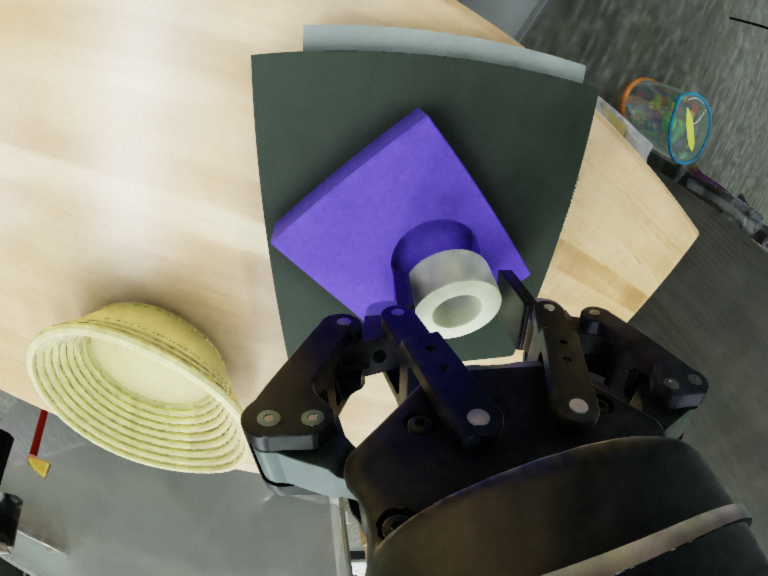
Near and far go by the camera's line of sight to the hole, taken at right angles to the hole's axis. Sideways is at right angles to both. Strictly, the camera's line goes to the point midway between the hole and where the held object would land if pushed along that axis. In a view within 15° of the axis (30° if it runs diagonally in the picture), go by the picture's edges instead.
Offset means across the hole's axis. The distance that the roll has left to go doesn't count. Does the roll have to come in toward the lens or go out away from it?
in
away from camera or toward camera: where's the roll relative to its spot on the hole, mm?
away from camera, 8.2 mm
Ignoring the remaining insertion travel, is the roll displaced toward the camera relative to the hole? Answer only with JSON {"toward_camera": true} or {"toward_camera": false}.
{"toward_camera": false}
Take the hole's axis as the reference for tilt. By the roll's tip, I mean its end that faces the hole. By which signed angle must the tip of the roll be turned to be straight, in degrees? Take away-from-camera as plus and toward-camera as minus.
+9°
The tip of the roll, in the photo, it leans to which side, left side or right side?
right
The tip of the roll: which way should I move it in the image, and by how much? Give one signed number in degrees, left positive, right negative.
4°
